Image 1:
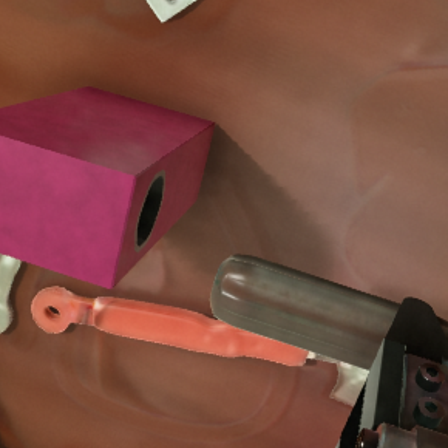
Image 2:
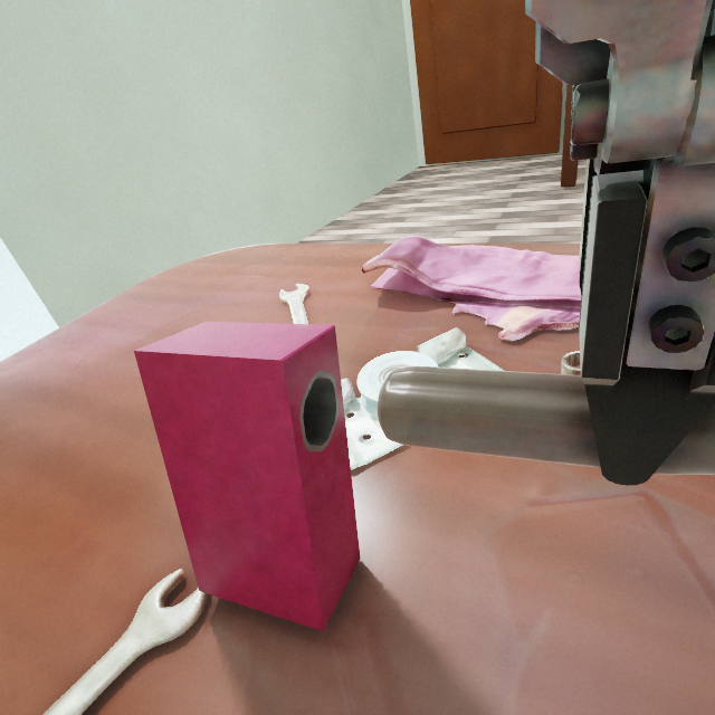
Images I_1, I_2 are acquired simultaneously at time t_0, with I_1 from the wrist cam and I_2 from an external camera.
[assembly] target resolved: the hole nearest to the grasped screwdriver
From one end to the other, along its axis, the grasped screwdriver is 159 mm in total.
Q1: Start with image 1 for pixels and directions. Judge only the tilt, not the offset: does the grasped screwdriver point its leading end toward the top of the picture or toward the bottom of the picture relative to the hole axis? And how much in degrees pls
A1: 0 deg
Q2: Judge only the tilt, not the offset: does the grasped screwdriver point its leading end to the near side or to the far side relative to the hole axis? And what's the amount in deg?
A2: Far side, 1 deg
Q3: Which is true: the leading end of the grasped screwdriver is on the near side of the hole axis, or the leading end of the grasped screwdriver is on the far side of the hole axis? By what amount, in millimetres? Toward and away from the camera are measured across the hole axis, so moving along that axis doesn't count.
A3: Near side, 5.6 mm
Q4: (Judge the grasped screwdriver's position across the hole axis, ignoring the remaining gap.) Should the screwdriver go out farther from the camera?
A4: Yes
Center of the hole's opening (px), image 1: x=150, y=210
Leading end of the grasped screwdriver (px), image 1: x=215, y=281
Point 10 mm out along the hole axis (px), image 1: x=182, y=220
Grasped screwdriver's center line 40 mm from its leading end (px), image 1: x=353, y=327
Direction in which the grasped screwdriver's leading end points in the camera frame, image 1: [-0.95, -0.29, 0.14]
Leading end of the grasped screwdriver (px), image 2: x=384, y=403
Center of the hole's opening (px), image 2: x=321, y=411
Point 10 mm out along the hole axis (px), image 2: x=350, y=414
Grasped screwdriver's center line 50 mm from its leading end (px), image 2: x=603, y=422
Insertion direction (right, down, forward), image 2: [-0.92, -0.05, 0.39]
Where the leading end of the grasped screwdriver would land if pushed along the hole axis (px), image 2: x=299, y=395
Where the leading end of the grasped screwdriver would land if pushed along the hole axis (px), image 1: x=131, y=255
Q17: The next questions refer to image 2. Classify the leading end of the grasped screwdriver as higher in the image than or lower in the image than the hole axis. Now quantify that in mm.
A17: Higher, 4.0 mm
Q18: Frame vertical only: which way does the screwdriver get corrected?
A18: Toward the bottom
